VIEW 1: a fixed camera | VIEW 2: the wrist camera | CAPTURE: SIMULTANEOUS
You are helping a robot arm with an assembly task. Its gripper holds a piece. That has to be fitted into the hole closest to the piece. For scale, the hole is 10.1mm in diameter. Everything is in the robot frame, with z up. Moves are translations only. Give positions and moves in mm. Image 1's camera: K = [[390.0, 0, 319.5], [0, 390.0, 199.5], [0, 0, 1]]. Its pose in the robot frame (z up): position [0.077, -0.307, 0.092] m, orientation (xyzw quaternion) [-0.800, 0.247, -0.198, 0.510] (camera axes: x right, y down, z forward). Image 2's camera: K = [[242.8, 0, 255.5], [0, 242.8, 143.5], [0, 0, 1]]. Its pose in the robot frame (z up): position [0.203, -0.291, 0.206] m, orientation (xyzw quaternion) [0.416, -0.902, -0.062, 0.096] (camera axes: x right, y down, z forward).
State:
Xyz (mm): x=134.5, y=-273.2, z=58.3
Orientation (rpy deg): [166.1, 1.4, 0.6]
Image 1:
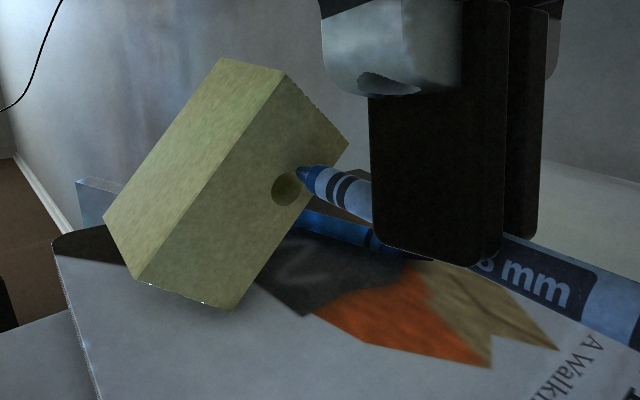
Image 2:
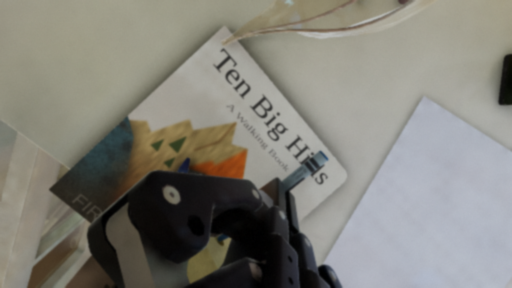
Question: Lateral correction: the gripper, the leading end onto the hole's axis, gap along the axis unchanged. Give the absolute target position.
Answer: x=131.9, y=-273.2, z=52.9

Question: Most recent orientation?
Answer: [166.1, 1.4, 0.6]

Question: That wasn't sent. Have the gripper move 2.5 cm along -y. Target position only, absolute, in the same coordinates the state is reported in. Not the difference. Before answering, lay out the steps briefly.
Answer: Now at x=134.5, y=-273.2, z=58.3
Move by x=0.0, y=-25.0, z=0.0
x: 134.5 + 0.0 = 134.5
y: -273.2 - 25.0 = -298.2
z: 58.3 + 0.0 = 58.3
Answer: x=134.5, y=-298.2, z=58.3
